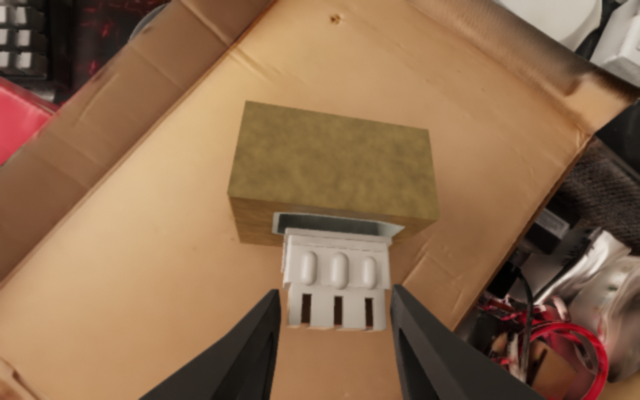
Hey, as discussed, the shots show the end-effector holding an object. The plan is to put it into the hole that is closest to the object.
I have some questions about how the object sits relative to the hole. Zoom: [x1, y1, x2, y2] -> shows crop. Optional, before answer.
[230, 140, 440, 350]
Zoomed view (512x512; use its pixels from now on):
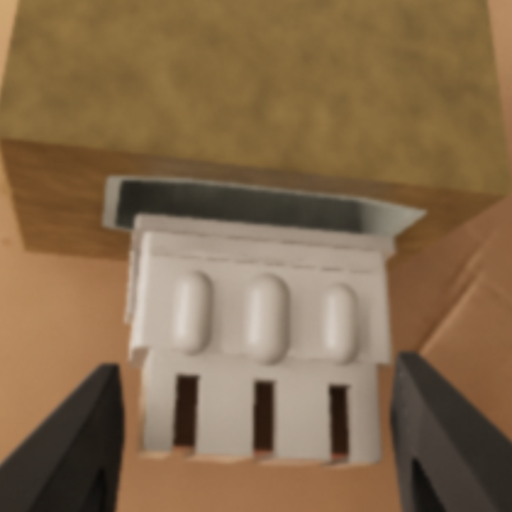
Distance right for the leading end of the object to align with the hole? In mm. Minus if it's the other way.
-0.3
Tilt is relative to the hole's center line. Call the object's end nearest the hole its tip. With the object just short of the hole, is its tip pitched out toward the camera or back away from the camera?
Back away from the camera
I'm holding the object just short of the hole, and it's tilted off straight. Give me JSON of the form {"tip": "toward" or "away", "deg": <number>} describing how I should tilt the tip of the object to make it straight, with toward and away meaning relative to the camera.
{"tip": "toward", "deg": 2}
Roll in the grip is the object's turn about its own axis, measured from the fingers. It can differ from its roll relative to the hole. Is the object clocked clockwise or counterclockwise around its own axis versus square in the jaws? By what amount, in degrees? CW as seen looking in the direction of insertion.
12 deg clockwise
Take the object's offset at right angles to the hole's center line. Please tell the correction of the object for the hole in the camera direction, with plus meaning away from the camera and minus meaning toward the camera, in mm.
-11.7 mm
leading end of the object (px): (256, 244)
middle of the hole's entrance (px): (255, 219)
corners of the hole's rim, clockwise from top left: (122, 174), (419, 207), (359, 254), (114, 230)
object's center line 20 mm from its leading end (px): (254, 363)
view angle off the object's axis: 71 deg
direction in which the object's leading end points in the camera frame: [0.04, -0.89, 0.45]
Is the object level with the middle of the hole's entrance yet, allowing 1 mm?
yes
